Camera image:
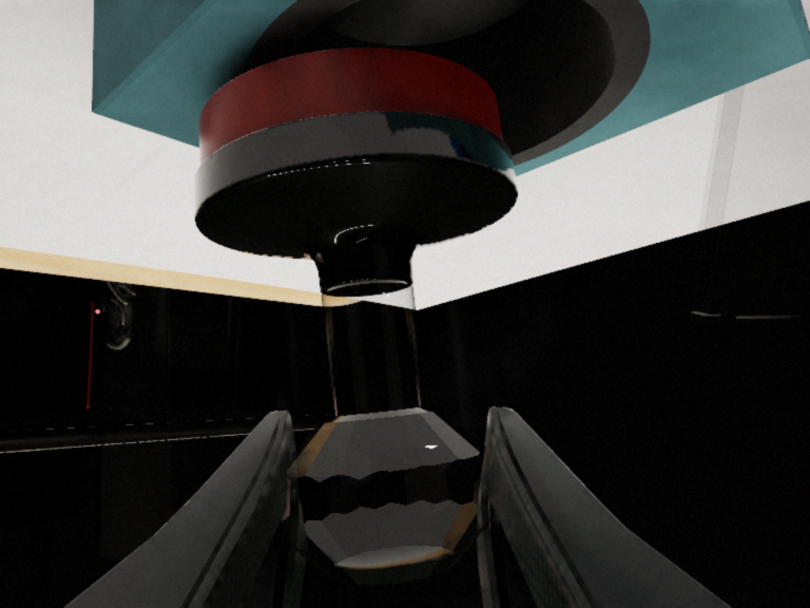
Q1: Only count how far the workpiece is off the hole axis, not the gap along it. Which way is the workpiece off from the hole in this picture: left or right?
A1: left

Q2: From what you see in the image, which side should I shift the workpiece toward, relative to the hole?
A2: The right

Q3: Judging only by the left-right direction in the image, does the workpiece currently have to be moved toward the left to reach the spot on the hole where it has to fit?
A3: No

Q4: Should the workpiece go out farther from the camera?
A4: Yes

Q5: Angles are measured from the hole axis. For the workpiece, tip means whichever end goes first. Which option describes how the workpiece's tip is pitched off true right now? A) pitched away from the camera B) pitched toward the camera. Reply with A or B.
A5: B
